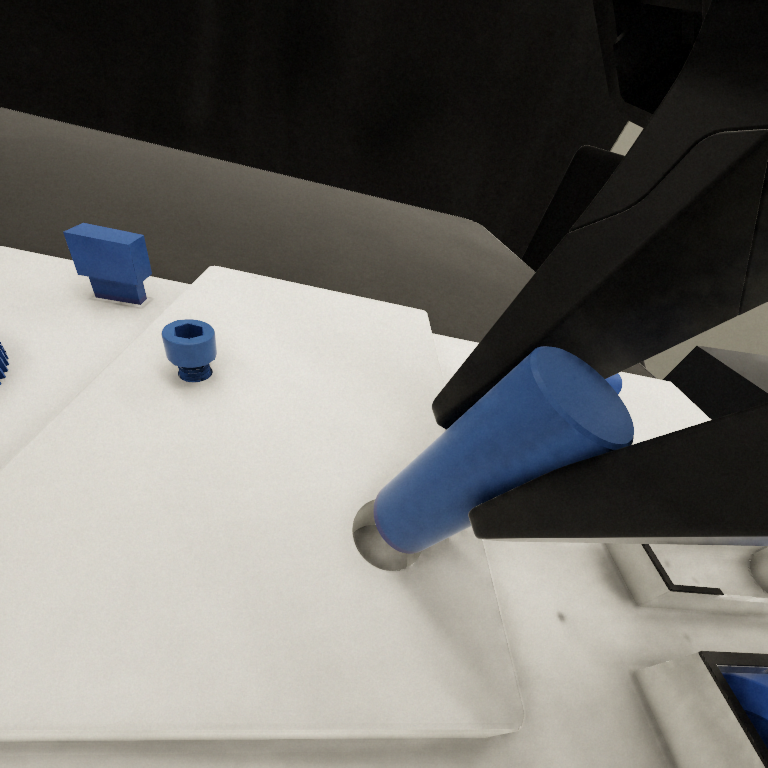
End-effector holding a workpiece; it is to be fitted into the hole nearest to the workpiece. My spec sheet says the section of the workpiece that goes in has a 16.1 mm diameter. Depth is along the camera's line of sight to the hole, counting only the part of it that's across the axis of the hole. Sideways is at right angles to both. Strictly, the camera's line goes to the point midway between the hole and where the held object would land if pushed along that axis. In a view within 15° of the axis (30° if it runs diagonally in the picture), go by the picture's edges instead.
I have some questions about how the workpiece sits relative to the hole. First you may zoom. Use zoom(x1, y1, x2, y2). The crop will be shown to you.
zoom(270, 220, 700, 650)
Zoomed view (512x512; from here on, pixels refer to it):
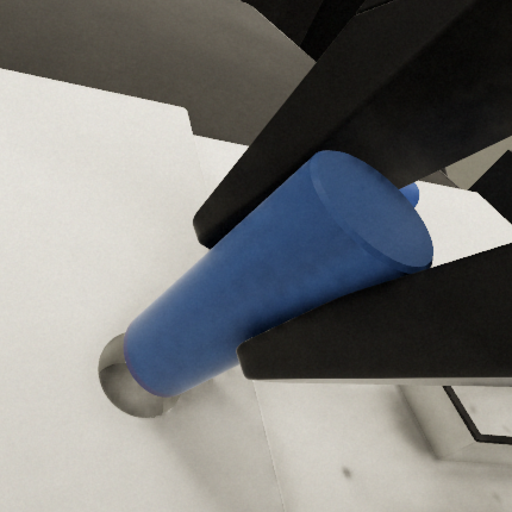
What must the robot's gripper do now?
Swing the workpiece's top 14° left and 3° away from the camera, pivoting on its bottom. Move the workpiece 2 mm left and 3 mm towards the camera. Then slide it straight in.
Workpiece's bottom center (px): (160, 352)
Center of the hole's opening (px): (141, 370)
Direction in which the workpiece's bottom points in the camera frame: [-0.41, 0.59, 0.69]
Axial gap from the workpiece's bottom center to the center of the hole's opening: 4 mm
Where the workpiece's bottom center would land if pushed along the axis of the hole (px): (154, 362)
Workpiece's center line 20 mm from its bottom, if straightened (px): (193, 290)
